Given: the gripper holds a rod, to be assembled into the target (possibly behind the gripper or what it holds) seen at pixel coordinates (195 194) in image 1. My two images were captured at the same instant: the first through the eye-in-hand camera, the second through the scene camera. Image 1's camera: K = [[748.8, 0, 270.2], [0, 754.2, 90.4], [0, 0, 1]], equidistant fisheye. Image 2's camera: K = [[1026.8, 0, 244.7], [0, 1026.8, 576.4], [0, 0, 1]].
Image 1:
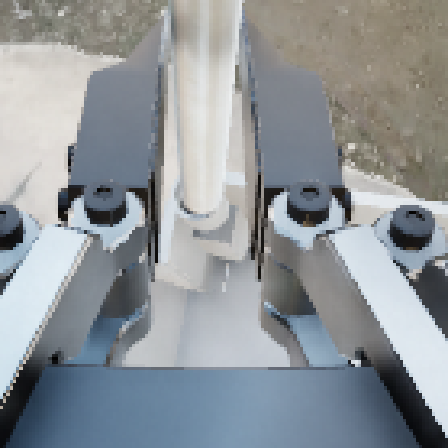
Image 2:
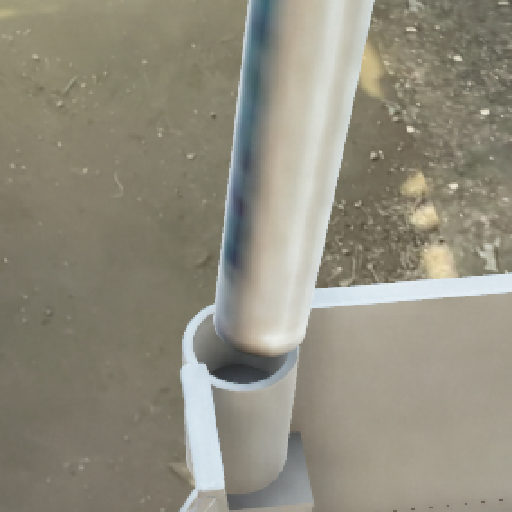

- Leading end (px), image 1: (201, 194)
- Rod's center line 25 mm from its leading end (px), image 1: (201, 170)
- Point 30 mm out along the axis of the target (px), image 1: (182, 178)
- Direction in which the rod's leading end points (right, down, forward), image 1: [-0.09, 0.42, 0.90]
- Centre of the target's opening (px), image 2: (241, 343)
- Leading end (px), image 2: (259, 325)
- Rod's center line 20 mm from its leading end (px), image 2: (277, 212)
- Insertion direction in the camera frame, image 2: [-0.03, 0.45, 0.89]
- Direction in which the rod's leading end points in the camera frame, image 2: [-0.11, 0.58, 0.81]
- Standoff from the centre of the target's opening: 4.0 mm
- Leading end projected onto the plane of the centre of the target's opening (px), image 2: (258, 342)
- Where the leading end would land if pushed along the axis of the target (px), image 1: (202, 196)

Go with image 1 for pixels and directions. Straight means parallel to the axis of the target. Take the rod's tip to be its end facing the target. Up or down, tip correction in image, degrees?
Up 7.7°

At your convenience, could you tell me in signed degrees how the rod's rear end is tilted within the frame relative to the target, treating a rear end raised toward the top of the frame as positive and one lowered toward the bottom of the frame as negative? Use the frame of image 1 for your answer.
+7.7°

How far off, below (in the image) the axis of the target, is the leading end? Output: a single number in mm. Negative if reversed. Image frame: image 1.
0.5

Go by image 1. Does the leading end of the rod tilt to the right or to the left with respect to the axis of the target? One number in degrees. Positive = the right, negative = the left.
-7.0
